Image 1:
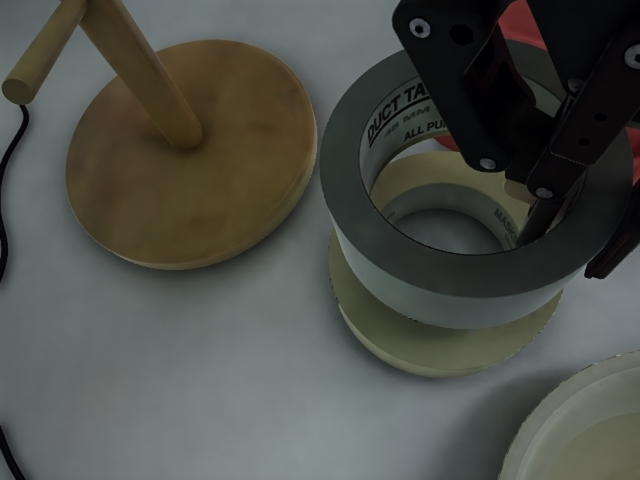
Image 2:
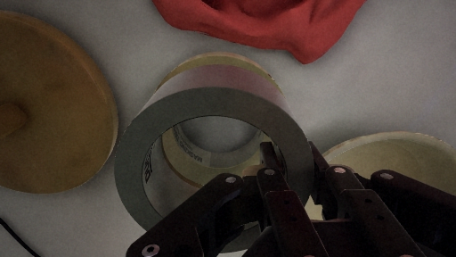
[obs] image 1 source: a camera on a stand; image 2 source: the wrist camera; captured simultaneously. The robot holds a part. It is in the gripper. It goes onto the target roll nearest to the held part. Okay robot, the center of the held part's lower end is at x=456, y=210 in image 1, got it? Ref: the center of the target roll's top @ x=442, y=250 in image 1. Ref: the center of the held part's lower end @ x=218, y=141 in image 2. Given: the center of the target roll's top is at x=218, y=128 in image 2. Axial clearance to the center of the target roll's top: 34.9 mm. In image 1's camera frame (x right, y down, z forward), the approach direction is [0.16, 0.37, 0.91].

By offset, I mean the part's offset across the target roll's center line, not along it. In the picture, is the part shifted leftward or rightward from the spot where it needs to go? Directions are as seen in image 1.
It's shifted rightward.
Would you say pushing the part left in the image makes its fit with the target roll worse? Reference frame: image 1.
No
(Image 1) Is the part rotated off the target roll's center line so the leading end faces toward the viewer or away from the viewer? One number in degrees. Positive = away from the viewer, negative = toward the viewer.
0
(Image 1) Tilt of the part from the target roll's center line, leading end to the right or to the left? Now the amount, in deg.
1° left
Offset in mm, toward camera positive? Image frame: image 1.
-6 mm
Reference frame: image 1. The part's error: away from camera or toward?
Away from the camera.
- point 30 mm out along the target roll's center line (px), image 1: x=446, y=226
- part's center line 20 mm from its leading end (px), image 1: x=461, y=188
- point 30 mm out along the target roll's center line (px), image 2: x=217, y=146
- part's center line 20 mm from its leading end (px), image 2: x=217, y=156
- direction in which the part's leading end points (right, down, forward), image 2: [0.00, -0.42, 0.91]
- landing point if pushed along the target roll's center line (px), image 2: x=220, y=120
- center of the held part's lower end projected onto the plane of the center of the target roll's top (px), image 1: x=450, y=240
